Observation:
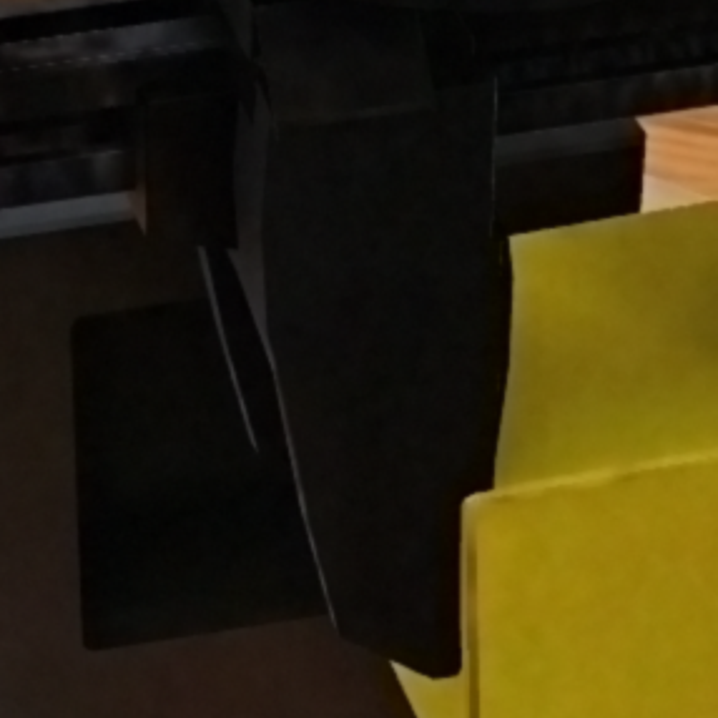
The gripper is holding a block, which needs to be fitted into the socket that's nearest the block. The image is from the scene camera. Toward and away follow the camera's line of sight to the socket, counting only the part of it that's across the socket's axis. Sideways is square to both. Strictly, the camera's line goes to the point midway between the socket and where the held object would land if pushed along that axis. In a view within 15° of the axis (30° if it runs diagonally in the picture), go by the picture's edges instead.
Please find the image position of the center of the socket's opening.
[263, 461]
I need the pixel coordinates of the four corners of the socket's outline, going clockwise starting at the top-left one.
[71, 317], [458, 260], [443, 596], [76, 653]
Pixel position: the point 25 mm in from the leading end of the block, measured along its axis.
[645, 603]
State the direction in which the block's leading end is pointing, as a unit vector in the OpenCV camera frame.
[-0.17, -0.58, 0.80]
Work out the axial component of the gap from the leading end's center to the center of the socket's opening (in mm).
4 mm
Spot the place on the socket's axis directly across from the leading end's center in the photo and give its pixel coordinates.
[278, 494]
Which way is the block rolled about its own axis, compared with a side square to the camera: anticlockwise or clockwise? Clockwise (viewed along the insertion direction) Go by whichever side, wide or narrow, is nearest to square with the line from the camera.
clockwise
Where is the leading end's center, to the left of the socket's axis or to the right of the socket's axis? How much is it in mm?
right, 19 mm
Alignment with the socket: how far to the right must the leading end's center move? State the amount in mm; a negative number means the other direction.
-19
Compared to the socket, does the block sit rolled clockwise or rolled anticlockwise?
anticlockwise
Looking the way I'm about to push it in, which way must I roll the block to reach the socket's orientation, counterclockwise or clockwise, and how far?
Clockwise, 2.5°.
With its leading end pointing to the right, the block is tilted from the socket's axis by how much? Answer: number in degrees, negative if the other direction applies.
0.7
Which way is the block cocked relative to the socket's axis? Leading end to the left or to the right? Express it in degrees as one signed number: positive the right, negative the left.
0.7
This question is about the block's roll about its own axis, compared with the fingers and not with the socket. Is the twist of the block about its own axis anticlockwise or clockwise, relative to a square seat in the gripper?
anticlockwise
